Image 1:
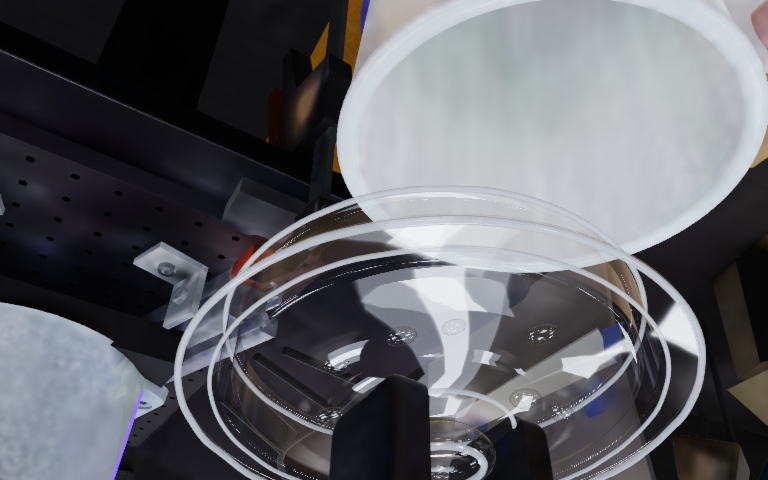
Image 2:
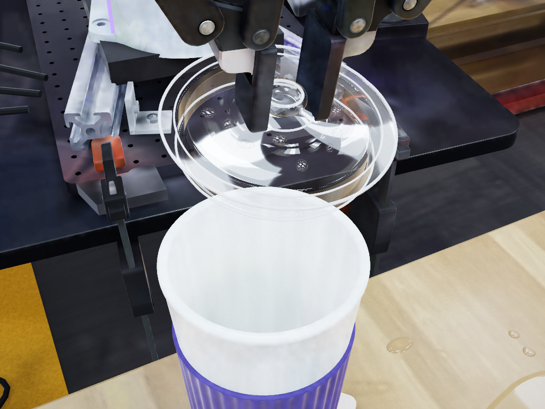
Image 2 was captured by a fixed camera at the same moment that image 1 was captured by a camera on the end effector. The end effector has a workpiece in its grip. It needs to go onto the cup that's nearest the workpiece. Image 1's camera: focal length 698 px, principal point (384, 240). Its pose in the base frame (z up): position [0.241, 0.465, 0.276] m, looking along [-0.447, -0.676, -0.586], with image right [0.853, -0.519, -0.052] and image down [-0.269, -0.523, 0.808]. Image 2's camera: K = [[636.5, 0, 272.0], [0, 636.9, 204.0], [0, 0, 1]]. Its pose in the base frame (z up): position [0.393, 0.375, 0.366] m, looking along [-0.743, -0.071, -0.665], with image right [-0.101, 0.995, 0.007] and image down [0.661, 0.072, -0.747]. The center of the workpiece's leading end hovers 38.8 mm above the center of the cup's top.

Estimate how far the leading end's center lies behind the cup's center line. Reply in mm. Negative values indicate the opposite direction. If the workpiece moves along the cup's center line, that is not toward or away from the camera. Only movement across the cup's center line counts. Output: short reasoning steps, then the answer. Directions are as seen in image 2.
Image 2: leading end at (275, 144), cup at (263, 253)
Image 1: leading end at (432, 340), cup at (542, 161)
Let g be the gap along the axis, d the offset away from image 2's camera, and s the offset to the right in image 2
s ≈ 4.7 mm
In image 2 it looks 44.8 mm out along the axis: 0.69 g + 0.72 d - 0.01 s = 44.8
In image 1 it looks -24.8 mm across the axis (right is positive): -0.92 d - 0.39 s = -24.8
Solving: g = 38.9 mm, d = 25.0 mm
So: 25.0
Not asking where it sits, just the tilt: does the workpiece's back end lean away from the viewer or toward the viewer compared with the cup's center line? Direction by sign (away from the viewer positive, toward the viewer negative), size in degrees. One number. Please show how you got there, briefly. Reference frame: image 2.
Leading end at (275, 144)
20 mm back along its center line: (281, 107)
If it were straight, that would be at (276, 102)
The difference has a component of 3.8 px toward the viewer
At about 1.41 px/mm, that's 3.8 / 1.41 = 2.7 mm
Its back end leans asin(2.7 / 20) = 8° that way, so its leading end points away from the viewer
So: -8
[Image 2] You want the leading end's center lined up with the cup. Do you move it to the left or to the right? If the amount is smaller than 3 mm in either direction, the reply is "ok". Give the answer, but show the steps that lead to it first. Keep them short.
Leading end at (275, 144), cup at (263, 253)
Gap along the axis ≈ 38.8 mm
Pushed straight on, it lands at (274, 213)
Its miss has a component of 10.8 px to the right
Scale that way ≈ 2.29 px/mm
Offset = 10.8 / 2.29 = 4.7 mm
So: Left
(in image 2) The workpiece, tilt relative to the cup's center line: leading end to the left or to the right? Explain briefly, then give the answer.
Leading end at (275, 144)
20 mm back along its center line: (281, 107)
If it were straight, that would be at (276, 102)
The difference has a component of 4.9 px to the right
At about 2.57 px/mm, that's 4.9 / 2.57 = 1.9 mm
Its back end leans asin(1.9 / 20) = 5° that way, so its leading end points to the left
So: Left
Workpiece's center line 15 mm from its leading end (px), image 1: (436, 407)
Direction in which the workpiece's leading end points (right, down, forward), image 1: [0.00, -0.71, 0.71]
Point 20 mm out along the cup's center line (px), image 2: (263, 219)
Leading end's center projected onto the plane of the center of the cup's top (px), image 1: (434, 190)
